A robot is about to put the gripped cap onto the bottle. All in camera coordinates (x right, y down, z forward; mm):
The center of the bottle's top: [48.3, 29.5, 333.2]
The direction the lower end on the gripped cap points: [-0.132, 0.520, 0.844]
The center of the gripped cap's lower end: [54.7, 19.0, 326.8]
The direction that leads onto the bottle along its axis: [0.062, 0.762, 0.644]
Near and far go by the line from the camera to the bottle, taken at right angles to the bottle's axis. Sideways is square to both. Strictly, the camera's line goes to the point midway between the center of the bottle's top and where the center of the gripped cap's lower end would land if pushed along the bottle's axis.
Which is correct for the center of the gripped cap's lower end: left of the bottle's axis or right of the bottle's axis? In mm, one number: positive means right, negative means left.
6.8
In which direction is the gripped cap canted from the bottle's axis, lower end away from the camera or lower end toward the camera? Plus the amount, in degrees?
16° away
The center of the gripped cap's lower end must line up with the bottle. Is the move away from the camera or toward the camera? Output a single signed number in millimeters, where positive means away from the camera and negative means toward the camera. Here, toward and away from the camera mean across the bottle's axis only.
-3.0
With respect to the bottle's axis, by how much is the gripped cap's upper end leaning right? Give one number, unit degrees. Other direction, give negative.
14
